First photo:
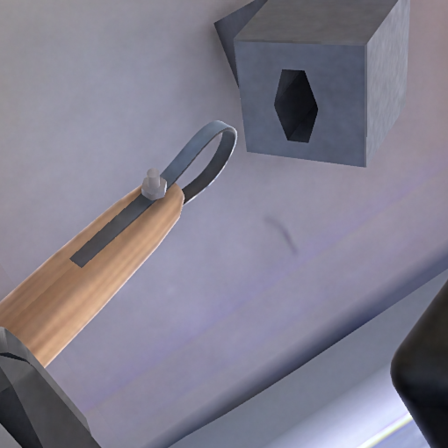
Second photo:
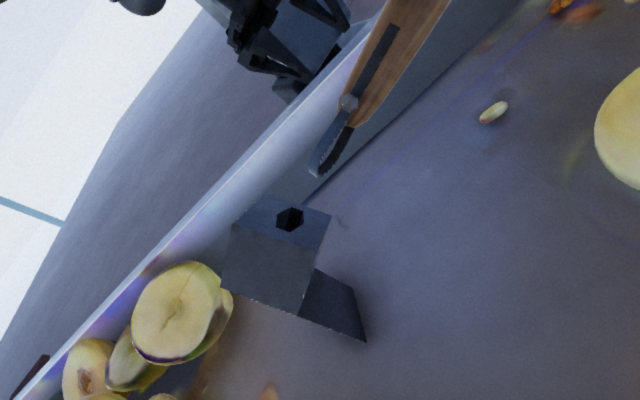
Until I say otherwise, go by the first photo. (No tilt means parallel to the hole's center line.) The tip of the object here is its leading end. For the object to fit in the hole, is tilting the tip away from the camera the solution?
Yes

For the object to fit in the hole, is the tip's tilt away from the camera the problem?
No

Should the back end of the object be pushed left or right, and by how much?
Right, 7°

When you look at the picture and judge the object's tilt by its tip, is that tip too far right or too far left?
The tip is too far right.

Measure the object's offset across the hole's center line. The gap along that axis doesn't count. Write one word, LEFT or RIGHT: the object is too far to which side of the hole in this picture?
LEFT

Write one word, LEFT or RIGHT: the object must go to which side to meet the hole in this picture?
RIGHT

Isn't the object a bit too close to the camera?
Yes

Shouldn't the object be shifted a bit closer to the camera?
No

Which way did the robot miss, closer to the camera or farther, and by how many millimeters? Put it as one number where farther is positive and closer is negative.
-2.6 mm
